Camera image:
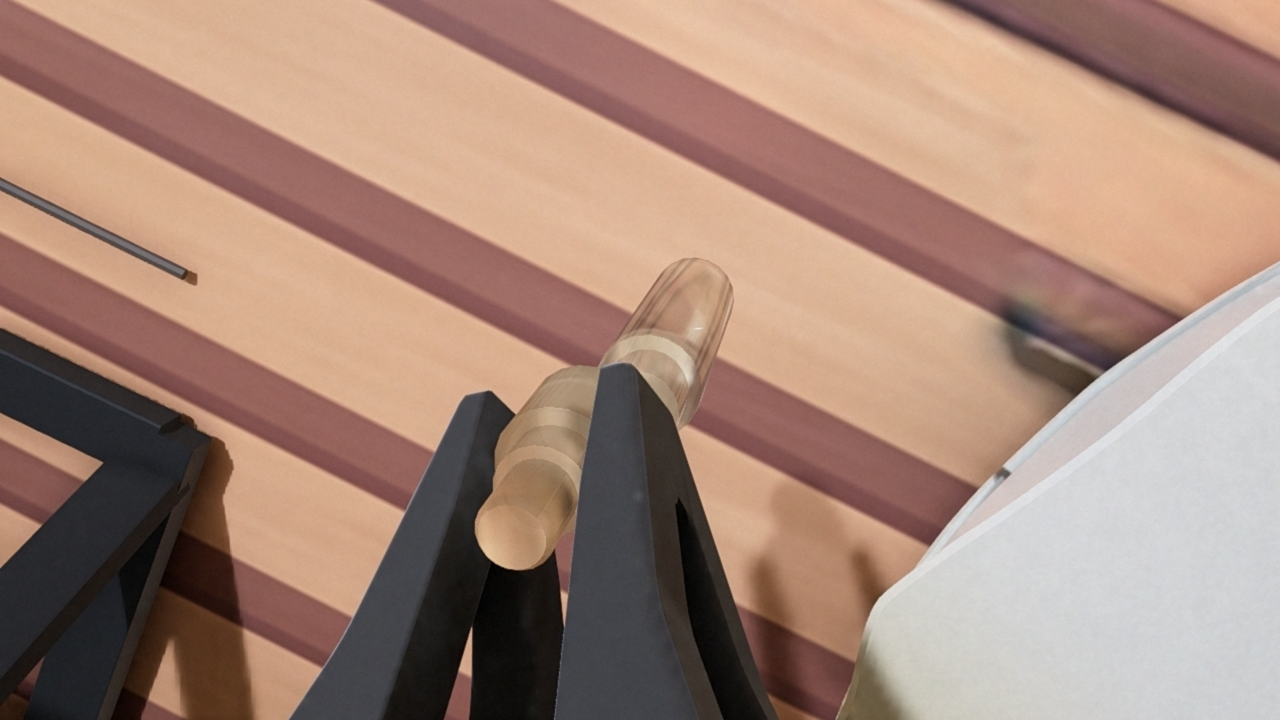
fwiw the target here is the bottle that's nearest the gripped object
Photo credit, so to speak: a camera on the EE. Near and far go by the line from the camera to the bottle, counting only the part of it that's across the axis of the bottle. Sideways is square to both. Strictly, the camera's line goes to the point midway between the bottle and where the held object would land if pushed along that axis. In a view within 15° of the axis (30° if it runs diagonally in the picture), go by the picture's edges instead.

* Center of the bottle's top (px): [635, 412]
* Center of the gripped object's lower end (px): [587, 421]
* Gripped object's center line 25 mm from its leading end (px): [523, 518]
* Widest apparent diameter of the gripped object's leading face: 120 px
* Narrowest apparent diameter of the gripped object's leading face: 107 px
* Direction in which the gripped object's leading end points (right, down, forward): [0.21, -0.33, 0.92]
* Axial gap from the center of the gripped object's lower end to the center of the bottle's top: 6.4 mm
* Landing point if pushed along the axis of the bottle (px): [597, 406]
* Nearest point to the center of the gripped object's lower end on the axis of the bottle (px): [627, 428]
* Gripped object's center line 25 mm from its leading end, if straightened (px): [537, 499]

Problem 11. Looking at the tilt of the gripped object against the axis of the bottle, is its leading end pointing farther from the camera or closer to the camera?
Closer

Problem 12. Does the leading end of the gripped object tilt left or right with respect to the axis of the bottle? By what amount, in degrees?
Right, 1°
